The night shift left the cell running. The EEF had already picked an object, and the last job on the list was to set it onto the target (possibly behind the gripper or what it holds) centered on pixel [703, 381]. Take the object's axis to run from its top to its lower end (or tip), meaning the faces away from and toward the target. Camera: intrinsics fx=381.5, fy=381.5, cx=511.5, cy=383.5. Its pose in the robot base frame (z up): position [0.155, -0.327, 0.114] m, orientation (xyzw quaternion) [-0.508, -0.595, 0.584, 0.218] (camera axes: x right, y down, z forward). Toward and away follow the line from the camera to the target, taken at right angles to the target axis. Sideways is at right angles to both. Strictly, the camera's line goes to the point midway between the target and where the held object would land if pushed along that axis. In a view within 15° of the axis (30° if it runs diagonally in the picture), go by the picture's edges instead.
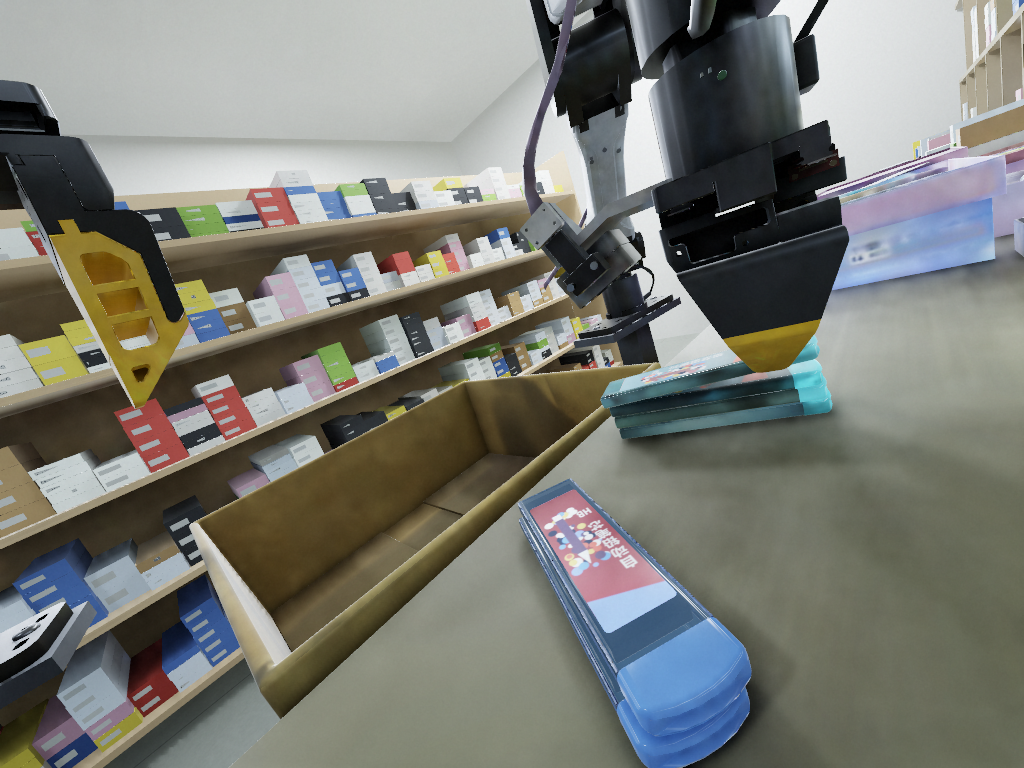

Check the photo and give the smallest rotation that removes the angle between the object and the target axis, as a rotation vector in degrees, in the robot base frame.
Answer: [-5, 0, 0]

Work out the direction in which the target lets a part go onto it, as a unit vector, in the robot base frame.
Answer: [0.00, 0.00, -1.00]

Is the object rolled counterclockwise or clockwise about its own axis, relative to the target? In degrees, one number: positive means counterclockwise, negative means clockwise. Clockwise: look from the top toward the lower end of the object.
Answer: -2

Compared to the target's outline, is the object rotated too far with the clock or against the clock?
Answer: with

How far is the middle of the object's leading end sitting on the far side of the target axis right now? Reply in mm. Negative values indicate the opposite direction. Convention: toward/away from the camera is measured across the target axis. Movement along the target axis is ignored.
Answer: -8.3

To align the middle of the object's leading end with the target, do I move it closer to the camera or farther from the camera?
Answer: Farther

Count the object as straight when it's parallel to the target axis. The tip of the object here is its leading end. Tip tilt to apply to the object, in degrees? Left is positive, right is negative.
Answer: +5°
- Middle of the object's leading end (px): [700, 378]
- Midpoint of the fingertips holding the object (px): [764, 359]
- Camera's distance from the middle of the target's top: 26.1 cm
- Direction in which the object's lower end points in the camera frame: [0.40, 0.90, 0.19]
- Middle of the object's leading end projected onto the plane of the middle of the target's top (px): [702, 386]
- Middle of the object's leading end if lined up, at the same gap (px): [701, 373]
